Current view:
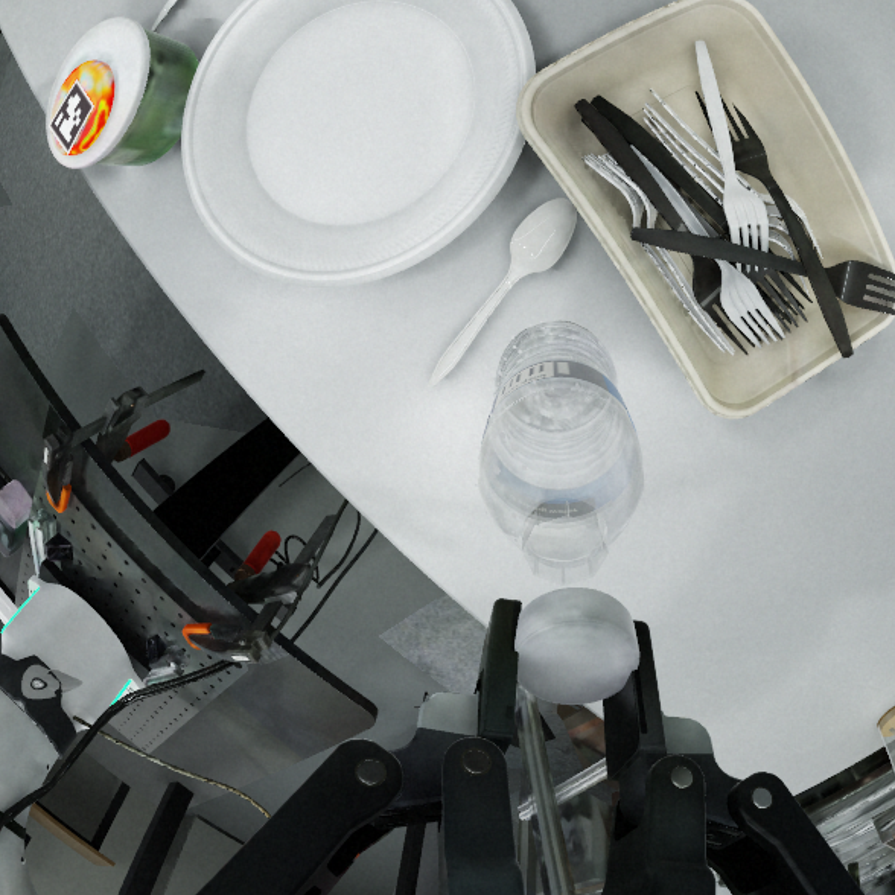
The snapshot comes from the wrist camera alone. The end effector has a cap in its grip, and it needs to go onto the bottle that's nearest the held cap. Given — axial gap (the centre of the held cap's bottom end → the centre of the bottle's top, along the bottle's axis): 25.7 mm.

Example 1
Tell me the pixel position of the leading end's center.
(573, 631)

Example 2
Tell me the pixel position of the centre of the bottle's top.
(566, 552)

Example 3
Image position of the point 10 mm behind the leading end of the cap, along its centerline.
(575, 661)

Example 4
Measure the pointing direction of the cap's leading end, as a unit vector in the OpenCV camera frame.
[-0.01, -0.40, 0.91]

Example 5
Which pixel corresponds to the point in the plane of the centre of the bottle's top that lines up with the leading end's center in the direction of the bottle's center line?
(569, 569)

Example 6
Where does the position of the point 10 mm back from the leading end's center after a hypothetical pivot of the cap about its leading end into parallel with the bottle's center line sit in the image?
(575, 661)

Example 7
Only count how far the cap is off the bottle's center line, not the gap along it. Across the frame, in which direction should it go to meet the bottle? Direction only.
left

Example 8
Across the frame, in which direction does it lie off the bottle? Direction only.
right

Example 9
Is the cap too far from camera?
Yes
